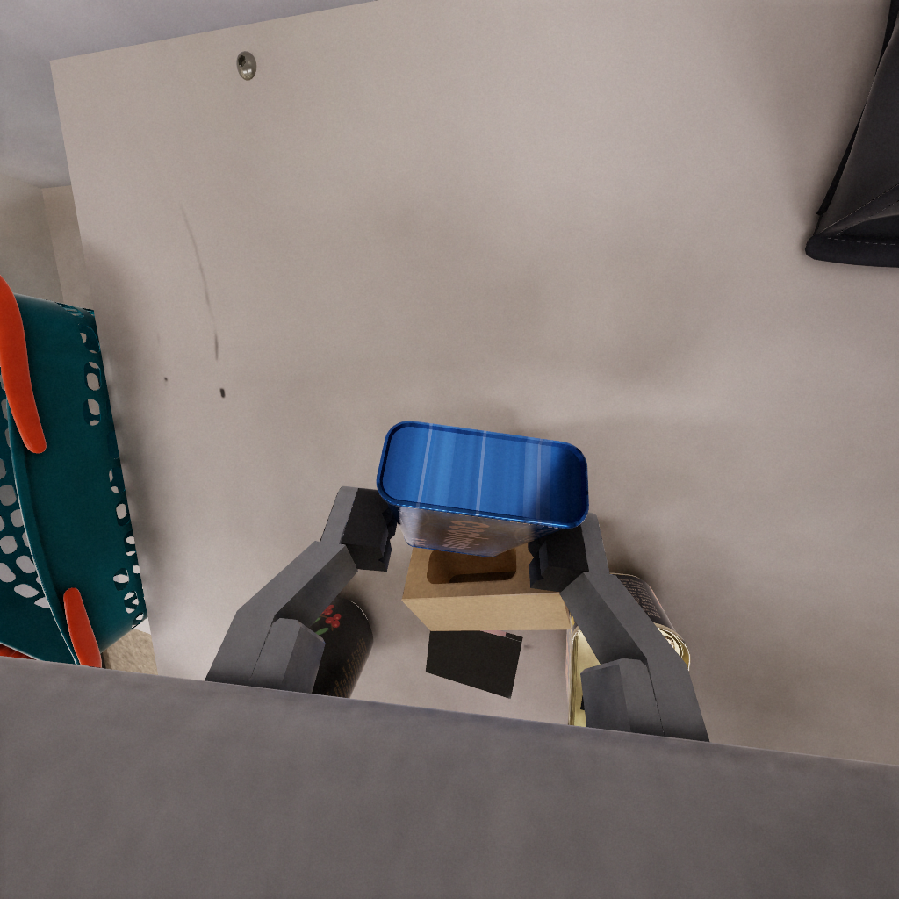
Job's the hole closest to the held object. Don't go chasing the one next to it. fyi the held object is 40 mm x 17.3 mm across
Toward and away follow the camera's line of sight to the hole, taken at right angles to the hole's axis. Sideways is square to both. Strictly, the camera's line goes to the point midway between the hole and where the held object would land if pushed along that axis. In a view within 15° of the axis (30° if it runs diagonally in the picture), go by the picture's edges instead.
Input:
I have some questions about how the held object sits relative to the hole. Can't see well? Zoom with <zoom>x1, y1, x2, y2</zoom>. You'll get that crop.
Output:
<zoom>230, 280, 550, 600</zoom>
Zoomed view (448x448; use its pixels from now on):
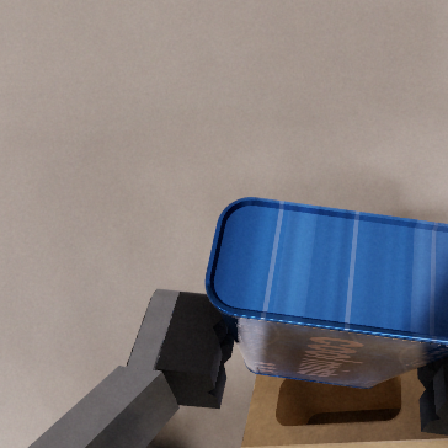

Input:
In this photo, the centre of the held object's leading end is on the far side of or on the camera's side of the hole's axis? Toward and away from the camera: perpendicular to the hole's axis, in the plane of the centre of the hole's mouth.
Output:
far side

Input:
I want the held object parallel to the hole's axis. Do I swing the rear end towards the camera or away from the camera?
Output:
away

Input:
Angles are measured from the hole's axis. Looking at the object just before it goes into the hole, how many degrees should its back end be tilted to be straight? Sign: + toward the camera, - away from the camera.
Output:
-35°

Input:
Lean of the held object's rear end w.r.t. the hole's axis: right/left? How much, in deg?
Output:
8 degrees right

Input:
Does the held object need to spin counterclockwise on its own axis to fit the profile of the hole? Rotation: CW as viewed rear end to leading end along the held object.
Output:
yes

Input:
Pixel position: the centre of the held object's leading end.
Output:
(314,351)

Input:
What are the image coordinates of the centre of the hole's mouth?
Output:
(336,395)

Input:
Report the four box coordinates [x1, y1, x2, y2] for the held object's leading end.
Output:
[241, 312, 384, 391]

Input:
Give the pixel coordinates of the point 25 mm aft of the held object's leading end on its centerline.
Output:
(322,336)

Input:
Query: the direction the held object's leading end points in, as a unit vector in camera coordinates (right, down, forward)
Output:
[-0.06, 0.37, 0.93]

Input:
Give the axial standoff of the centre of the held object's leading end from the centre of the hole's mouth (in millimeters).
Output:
22.1

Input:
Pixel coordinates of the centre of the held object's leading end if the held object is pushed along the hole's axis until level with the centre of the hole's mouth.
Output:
(336,390)
